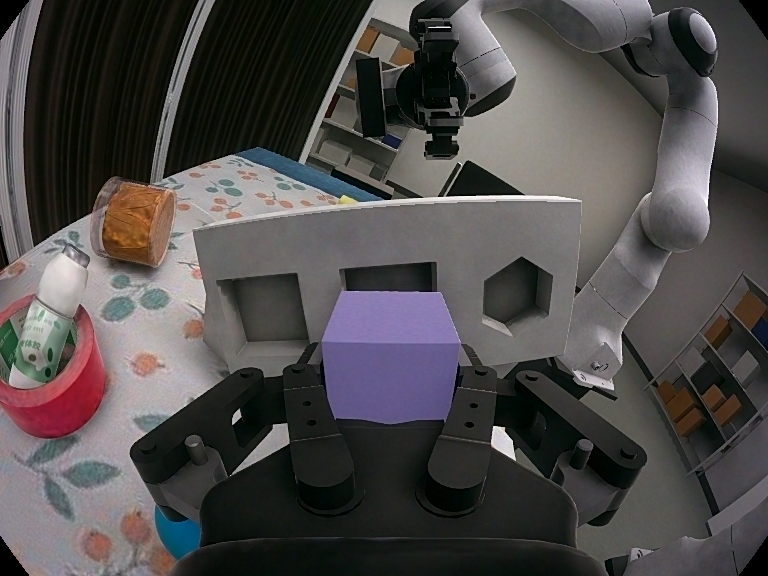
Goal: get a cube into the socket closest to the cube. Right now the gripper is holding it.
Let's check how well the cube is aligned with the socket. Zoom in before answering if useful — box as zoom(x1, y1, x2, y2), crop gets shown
zoom(290, 160, 540, 410)
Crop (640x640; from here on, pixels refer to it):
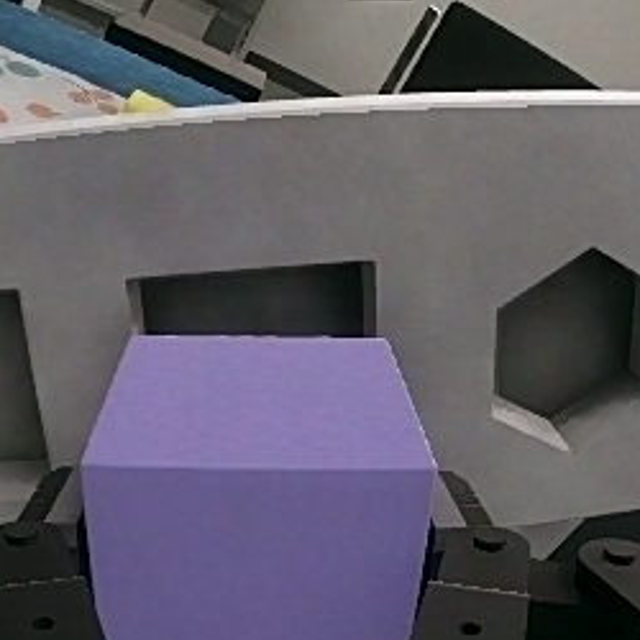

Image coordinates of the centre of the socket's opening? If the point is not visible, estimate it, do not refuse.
x=258, y=384

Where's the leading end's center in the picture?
x=257, y=448

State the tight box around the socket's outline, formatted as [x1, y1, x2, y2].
[125, 259, 378, 494]

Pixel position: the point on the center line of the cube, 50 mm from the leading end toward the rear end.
x=256, y=606

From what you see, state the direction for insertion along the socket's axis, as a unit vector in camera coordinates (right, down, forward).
[-0.01, -0.33, 0.94]

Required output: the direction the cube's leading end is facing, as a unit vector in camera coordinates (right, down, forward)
[0.02, -0.35, 0.94]

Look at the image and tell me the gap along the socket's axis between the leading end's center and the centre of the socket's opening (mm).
9.3 mm

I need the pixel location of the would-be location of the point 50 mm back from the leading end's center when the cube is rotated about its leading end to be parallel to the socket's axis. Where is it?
x=265, y=601

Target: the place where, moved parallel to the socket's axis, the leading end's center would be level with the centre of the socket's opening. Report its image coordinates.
x=255, y=428

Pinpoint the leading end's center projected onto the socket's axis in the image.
x=260, y=402

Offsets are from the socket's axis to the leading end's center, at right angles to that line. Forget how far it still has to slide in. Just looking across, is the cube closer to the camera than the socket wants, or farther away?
farther away

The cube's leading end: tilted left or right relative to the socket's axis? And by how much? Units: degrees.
right, 2°

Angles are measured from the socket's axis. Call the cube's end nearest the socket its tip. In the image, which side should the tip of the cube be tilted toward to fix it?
Left

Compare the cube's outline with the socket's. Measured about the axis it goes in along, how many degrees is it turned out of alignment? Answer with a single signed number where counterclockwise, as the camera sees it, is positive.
-5 degrees

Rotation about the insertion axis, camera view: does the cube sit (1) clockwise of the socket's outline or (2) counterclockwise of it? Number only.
1
